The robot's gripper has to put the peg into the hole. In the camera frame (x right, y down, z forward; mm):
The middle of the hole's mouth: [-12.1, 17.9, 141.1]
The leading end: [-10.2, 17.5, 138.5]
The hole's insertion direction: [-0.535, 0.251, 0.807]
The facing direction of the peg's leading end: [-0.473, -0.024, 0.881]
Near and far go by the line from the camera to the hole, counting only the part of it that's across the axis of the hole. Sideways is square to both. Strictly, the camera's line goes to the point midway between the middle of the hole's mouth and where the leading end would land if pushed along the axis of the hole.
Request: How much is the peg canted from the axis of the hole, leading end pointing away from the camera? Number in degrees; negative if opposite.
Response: +9
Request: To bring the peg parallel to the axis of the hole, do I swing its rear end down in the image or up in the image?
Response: Up
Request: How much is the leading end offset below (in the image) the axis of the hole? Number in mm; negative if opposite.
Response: +0.4
